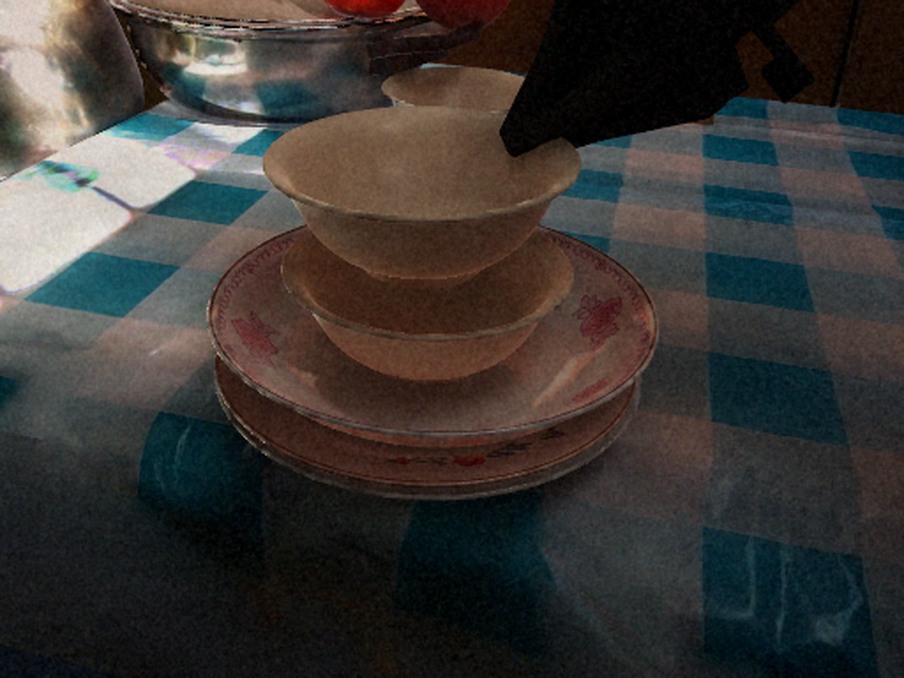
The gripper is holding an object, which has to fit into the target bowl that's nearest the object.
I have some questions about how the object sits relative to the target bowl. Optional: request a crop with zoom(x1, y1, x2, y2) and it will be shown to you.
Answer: zoom(170, 0, 730, 560)
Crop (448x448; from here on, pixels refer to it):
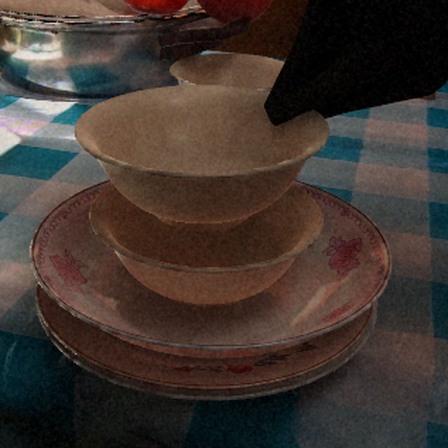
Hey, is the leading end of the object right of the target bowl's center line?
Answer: no
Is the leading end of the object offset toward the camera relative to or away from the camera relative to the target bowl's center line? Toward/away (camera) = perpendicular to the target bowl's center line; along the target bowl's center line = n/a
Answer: toward
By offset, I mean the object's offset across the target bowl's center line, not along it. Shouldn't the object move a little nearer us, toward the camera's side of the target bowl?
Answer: No
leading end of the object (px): (203, 207)
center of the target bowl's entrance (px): (208, 209)
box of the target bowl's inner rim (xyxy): [100, 166, 314, 266]
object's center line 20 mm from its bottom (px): (203, 170)
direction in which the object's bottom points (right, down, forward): [-0.01, 0.84, 0.54]
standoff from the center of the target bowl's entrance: 2.9 mm
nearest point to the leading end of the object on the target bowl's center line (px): (208, 204)
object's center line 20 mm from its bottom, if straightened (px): (204, 170)
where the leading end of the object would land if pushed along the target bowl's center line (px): (203, 212)
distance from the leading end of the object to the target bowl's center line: 4.5 mm
